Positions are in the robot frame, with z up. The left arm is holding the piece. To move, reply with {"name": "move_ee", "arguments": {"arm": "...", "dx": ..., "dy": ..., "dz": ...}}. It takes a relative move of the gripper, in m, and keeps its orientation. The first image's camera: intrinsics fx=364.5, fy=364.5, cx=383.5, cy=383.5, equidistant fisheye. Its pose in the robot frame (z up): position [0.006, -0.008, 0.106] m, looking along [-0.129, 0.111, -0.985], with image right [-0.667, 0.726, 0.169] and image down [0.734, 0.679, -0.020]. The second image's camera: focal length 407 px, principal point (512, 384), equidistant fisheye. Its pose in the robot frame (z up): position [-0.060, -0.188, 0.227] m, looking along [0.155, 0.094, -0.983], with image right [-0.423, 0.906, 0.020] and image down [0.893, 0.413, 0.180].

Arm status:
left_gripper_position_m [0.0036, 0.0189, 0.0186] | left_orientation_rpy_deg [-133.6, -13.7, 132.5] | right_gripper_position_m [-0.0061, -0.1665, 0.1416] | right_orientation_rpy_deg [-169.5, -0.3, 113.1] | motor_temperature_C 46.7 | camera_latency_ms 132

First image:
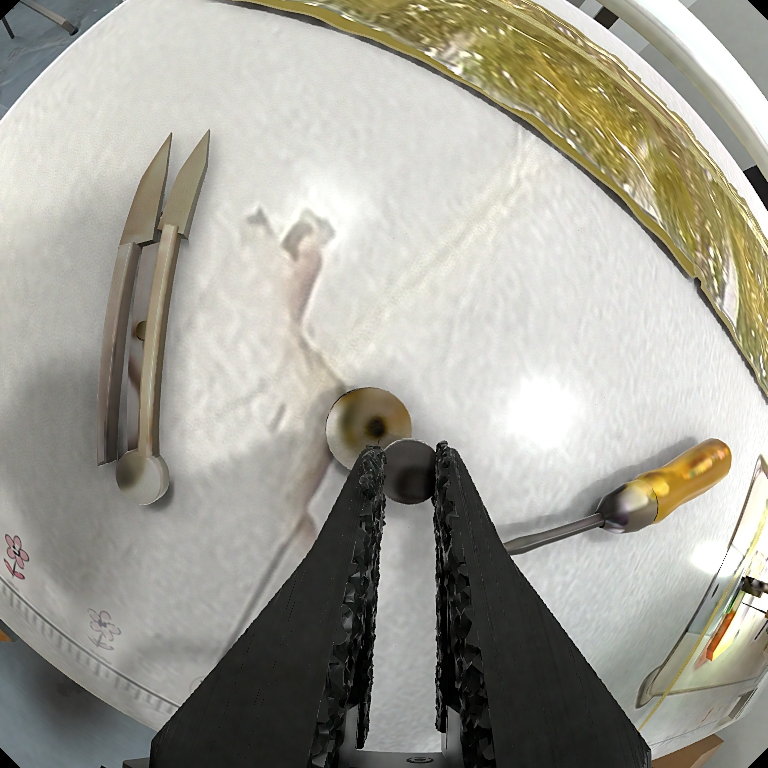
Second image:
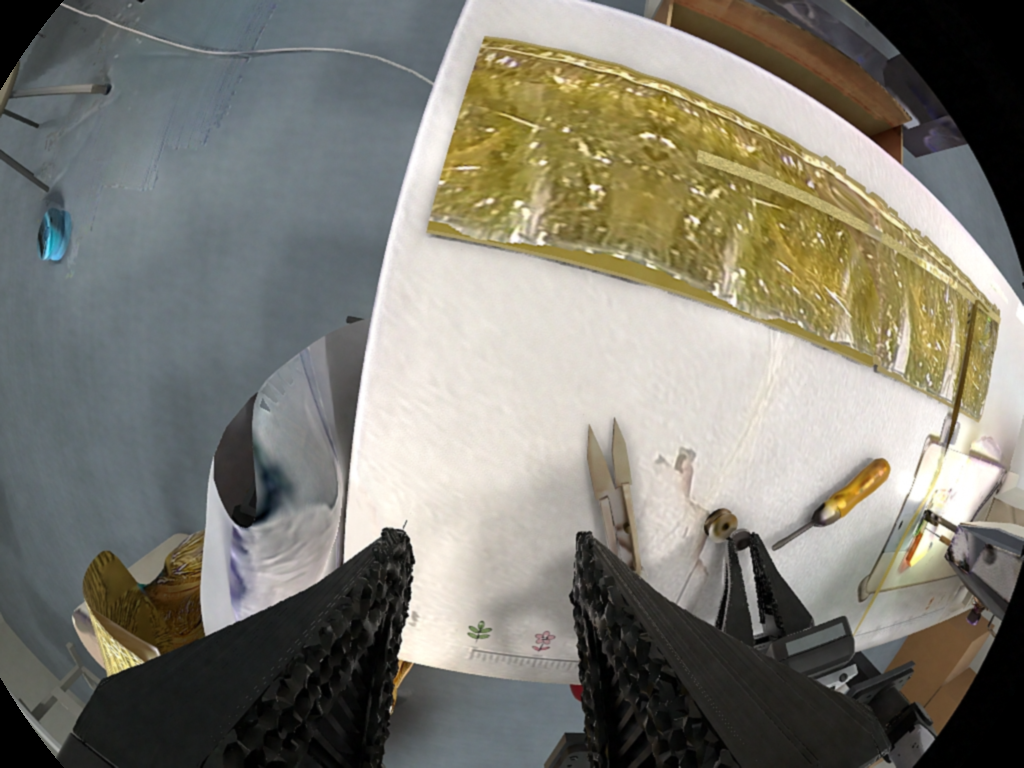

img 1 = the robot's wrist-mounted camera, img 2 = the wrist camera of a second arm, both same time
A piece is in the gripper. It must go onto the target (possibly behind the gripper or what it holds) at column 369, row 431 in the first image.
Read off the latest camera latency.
132 ms

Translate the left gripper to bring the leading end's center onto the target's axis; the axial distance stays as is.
{"name": "move_ee", "arguments": {"arm": "left", "dx": -0.0008, "dy": -0.0137, "dz": 0.0000}}
